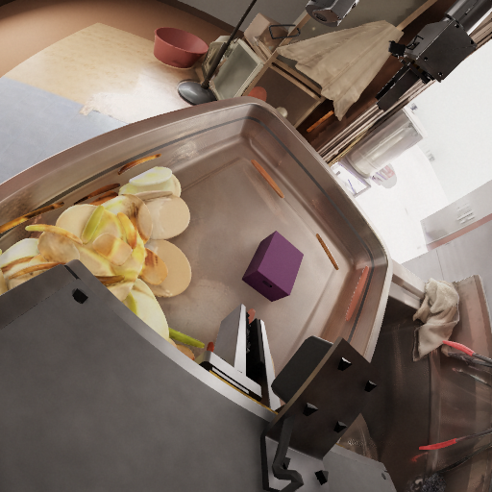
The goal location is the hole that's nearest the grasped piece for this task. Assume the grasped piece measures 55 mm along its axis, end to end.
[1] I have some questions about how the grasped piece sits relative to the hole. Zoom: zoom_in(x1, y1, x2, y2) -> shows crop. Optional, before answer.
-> zoom_in(220, 230, 320, 330)
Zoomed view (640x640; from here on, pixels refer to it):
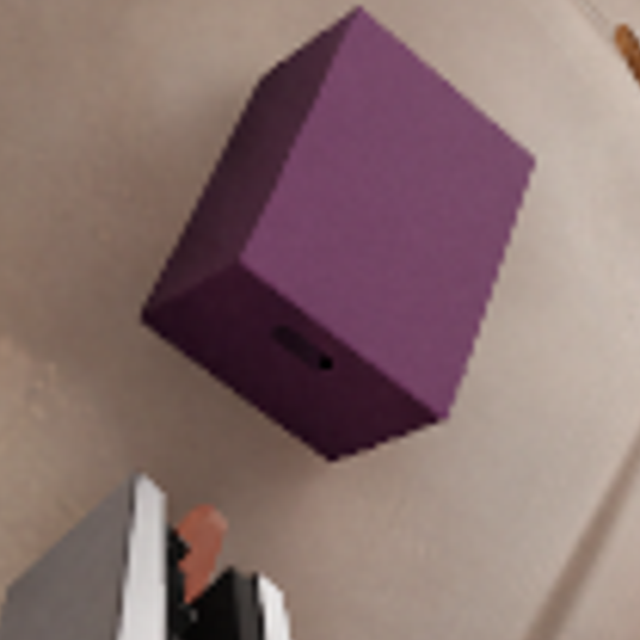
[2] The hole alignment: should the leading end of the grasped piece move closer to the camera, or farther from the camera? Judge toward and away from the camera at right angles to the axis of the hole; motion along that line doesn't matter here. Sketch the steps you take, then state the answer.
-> Leading end at [213, 509], hole at [301, 348]
Gap along the axis ≈ 21.8 mm
Pushed straight in, it lands at [278, 362]
Its miss has a component of 21.7 px farther from the camera
Scale that way ≈ 4.45 px/mm
Offset = 21.7 / 4.45 = 4.9 mm
So: Closer
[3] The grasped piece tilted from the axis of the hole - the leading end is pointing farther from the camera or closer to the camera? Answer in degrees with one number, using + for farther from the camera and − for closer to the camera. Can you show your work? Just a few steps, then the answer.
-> Leading end at [213, 509]
10 mm back along its center line: [176, 579]
If it were straight, that would be at [181, 582]
The difference has a component of 0.0 px farther from the camera
At about 3.56 px/mm, that's 0.0 / 3.56 = 0.0 mm
Its back end leans asin(0.0 / 10) = 0° that way
So: 0
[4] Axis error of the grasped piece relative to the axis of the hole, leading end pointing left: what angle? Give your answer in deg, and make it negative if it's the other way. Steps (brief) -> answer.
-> Leading end at [213, 509]
10 mm back along its center line: [176, 579]
If it were straight, that would be at [181, 582]
The difference has a component of 5.4 px left
At about 8.98 px/mm, that's 5.4 / 8.98 = 0.6 mm
Its back end leans asin(0.6 / 10) = 3° that way, so its leading end points right
So: -3
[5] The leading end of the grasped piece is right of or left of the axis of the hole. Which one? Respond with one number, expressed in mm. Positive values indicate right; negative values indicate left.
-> -1.8
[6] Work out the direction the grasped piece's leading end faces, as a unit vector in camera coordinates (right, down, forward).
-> [0.43, -0.66, 0.61]
